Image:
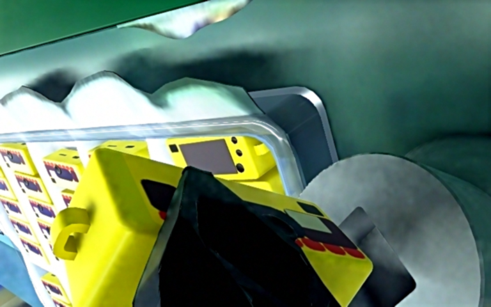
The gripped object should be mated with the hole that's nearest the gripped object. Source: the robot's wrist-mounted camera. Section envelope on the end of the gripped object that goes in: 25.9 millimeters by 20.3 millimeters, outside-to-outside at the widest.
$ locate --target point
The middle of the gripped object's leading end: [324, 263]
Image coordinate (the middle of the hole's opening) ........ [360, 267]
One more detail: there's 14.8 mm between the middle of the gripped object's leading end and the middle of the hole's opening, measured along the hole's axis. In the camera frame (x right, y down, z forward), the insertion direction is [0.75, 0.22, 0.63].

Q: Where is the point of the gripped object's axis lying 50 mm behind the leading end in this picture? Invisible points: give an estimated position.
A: [141, 234]

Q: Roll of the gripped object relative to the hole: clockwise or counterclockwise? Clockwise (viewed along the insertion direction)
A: counterclockwise

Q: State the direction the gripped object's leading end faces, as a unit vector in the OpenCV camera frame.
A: [0.77, 0.25, 0.59]

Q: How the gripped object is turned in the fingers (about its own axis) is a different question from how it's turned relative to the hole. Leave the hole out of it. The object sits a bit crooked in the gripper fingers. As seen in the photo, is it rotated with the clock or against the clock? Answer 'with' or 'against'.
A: against

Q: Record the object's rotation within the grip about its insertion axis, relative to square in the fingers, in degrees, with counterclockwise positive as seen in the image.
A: +14°

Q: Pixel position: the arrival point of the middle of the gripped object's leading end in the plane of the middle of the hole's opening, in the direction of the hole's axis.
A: [359, 267]

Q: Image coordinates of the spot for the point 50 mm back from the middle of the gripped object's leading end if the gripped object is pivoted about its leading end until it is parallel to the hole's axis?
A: [145, 245]

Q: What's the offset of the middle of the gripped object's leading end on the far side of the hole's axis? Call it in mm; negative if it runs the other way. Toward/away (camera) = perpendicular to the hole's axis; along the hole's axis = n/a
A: 0.1

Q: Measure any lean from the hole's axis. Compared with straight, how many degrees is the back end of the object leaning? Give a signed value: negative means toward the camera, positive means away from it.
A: +2°
